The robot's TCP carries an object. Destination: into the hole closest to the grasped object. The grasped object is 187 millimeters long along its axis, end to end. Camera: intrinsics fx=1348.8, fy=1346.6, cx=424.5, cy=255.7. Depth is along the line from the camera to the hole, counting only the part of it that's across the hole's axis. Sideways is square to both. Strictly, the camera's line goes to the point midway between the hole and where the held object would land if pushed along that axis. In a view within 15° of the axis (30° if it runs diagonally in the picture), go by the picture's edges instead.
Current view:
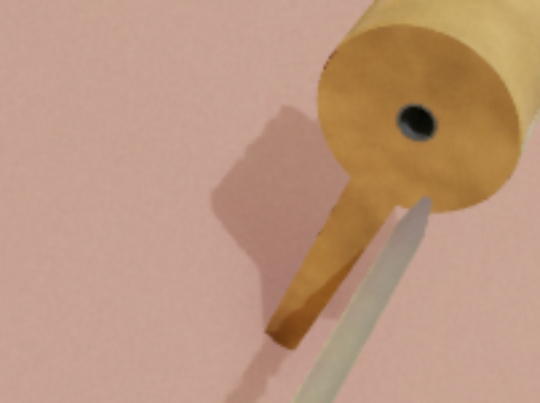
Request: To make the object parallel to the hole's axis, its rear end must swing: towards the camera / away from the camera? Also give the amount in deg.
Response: 1 degree away

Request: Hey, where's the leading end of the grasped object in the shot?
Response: (426, 201)

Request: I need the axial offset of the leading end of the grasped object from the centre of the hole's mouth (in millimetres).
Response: 2.8

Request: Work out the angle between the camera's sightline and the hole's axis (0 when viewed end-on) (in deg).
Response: 35

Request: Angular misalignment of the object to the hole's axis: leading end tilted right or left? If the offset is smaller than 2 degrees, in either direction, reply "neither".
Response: neither

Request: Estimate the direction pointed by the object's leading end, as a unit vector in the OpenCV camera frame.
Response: [0.29, -0.55, 0.78]

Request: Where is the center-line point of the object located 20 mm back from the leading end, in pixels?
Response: (379, 283)

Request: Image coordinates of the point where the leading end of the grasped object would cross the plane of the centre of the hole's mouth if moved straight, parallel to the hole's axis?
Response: (432, 190)

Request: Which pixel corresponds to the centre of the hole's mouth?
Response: (416, 122)

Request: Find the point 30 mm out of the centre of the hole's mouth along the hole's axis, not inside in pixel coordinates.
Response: (338, 245)

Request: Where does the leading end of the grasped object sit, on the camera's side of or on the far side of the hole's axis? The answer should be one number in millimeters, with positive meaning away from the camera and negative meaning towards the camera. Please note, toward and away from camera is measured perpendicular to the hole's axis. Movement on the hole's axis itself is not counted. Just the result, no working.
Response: 8.3

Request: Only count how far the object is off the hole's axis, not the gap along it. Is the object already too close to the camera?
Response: No

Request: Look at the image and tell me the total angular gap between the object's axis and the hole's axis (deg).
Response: 1
